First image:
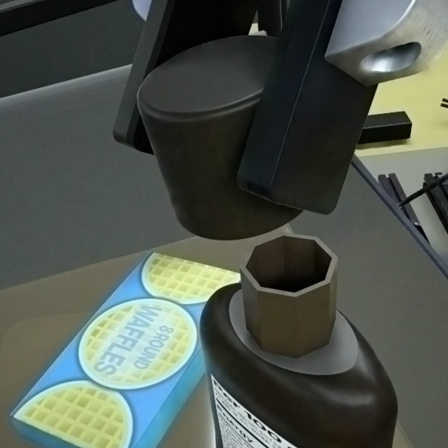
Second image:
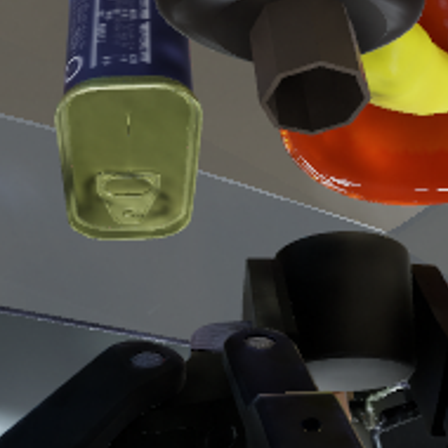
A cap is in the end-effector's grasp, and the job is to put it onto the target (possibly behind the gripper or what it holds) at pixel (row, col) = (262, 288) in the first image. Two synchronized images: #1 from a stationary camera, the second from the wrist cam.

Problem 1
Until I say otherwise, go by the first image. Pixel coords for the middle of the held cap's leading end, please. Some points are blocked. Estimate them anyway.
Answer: [246, 191]
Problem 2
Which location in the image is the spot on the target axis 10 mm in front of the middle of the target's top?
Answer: [287, 232]
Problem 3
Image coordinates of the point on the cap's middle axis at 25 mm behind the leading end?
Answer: [215, 80]
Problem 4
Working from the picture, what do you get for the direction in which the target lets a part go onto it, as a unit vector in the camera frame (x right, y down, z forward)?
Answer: [0.10, 0.74, 0.66]
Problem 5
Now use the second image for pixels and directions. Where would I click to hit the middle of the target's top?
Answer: [316, 100]
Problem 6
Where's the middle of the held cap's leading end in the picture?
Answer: [341, 259]
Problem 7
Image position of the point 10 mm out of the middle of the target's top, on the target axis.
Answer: [322, 135]
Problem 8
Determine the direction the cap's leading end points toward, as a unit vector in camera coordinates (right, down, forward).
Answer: [0.01, -0.96, 0.28]
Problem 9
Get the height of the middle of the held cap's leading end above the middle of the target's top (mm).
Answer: 32.4 mm
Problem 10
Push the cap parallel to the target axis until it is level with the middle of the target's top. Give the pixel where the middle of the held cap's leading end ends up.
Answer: [320, 143]
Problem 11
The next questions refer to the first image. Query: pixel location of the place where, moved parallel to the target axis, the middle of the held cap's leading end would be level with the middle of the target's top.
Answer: [256, 302]
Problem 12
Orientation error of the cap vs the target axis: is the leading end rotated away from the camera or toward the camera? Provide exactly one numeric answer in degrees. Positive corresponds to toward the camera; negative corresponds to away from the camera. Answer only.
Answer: -1.2
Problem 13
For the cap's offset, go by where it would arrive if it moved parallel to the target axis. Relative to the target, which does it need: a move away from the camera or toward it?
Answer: away
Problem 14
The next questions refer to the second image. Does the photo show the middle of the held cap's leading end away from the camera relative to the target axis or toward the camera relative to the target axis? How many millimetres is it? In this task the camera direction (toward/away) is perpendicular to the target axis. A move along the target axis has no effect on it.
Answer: away, 16.0 mm
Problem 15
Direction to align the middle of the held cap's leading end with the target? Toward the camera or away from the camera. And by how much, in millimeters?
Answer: toward, 16.0 mm
